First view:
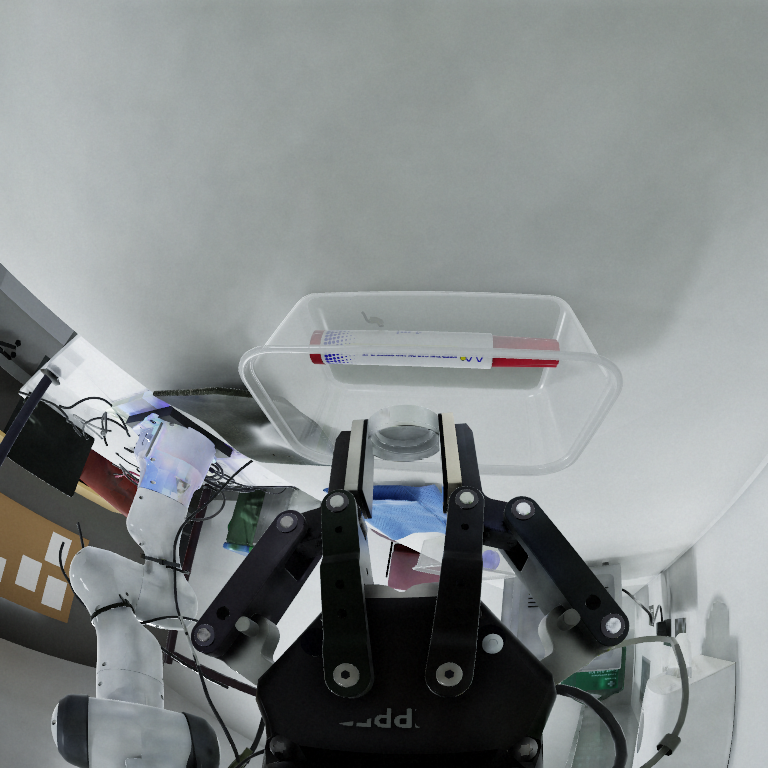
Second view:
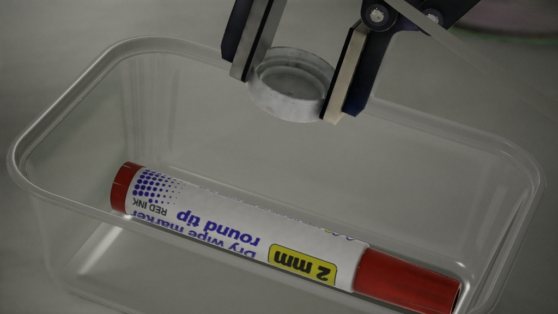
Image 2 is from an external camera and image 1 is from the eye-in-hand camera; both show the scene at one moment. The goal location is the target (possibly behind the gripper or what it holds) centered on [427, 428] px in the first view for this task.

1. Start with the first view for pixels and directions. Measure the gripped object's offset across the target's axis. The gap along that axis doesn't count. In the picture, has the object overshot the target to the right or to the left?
It has overshot to the left.
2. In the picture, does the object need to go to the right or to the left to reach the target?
It needs to go to the right.
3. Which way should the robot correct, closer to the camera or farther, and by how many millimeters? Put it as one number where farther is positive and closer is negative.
+22.2 mm
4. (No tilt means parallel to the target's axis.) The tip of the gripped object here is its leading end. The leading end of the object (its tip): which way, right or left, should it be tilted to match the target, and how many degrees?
Right, 7°
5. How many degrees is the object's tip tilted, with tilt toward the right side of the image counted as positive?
-7°
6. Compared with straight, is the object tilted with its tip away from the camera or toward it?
It's tilted with its tip away from the camera.
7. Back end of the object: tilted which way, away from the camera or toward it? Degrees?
Toward the camera, 2°
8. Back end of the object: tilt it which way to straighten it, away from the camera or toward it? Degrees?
Away from the camera, 2°
